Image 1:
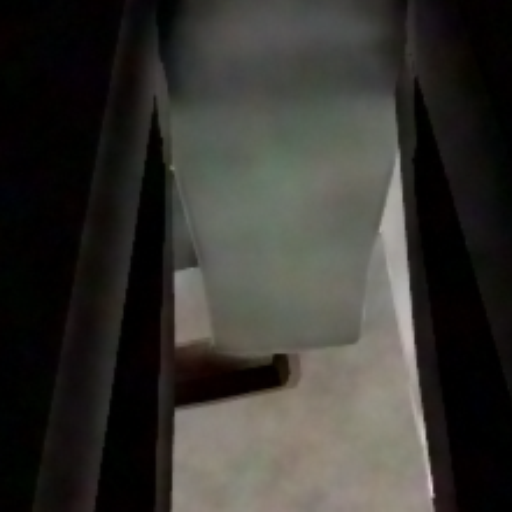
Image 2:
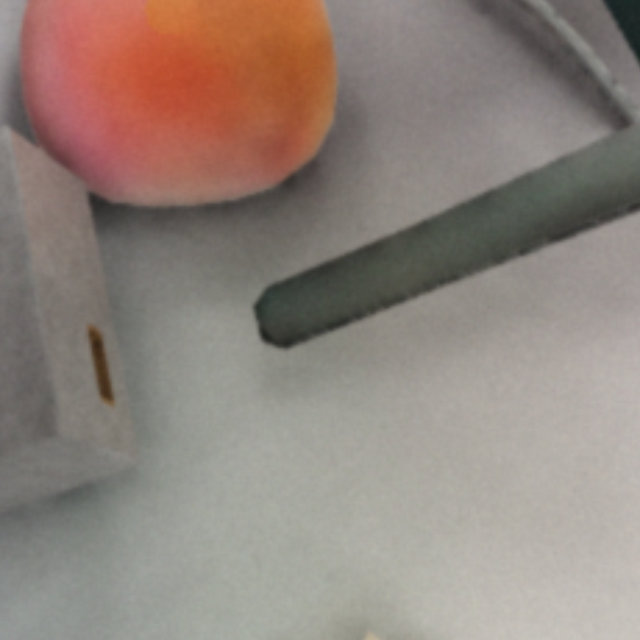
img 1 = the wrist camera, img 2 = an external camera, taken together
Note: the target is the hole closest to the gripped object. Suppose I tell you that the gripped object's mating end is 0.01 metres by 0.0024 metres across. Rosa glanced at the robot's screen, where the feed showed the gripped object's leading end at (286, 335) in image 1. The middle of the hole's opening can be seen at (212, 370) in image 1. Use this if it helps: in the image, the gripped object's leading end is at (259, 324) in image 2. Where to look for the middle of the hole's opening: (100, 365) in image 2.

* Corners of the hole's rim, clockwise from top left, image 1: (133, 355), (282, 326), (291, 384), (140, 414)
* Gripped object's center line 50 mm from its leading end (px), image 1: (284, 180)
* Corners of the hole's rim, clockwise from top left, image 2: (87, 327), (100, 335), (113, 402), (100, 396)
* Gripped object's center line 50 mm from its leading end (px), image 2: (611, 176)
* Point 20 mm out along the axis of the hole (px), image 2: (213, 319)
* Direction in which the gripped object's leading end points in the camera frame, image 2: [-0.84, 0.37, 0.39]
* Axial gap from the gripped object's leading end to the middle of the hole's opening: 27.7 mm
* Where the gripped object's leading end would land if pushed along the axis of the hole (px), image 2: (97, 388)
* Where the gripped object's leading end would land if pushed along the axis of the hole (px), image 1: (277, 395)
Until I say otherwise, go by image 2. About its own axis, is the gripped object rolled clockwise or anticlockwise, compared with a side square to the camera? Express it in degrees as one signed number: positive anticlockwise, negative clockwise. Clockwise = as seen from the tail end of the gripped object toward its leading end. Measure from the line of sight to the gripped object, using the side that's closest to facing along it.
-32
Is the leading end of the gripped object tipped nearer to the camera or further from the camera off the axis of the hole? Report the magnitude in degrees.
Nearer, 1 deg
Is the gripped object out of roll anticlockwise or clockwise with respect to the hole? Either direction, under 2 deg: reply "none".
Clockwise
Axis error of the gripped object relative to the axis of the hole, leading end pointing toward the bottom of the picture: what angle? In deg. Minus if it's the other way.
+1
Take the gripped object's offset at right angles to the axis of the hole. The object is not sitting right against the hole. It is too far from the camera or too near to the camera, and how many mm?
Too near to the camera, by 4.2 mm.
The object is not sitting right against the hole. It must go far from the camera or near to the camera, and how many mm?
Far from the camera, by 4.2 mm.
